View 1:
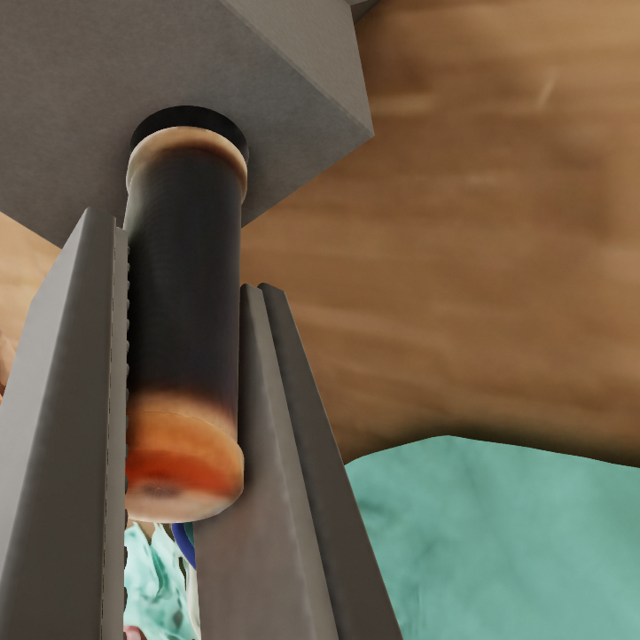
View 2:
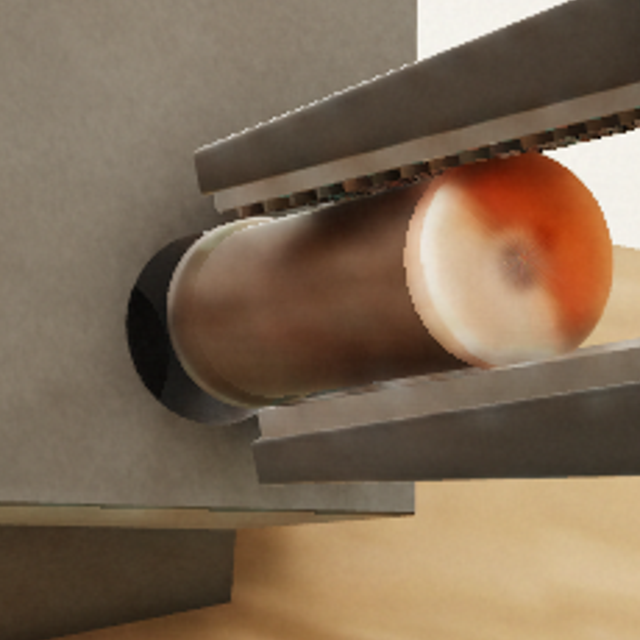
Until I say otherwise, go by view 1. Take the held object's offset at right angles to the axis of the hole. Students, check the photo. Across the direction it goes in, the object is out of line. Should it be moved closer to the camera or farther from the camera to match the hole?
Farther
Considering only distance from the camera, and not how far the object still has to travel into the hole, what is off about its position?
It is too close to the camera
